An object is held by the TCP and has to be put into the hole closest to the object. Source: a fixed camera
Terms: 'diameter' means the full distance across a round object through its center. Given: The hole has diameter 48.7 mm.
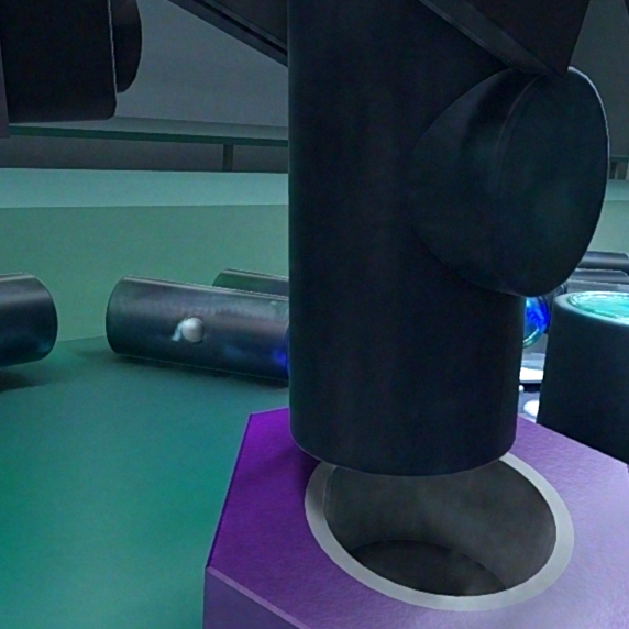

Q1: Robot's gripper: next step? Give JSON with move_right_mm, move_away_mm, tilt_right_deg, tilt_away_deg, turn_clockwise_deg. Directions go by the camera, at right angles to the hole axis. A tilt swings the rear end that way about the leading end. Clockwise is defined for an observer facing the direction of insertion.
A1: {"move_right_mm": 10.7, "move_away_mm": -9.5, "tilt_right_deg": 7, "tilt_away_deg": -13, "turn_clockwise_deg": 0}
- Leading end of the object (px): (401, 434)
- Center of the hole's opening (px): (439, 509)
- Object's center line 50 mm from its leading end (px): (411, 195)
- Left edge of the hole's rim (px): (324, 486)
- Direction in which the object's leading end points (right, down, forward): [-0.02, 0.94, 0.34]
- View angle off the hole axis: 50°
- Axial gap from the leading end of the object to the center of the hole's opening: 10.2 mm
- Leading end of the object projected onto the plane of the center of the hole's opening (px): (395, 472)
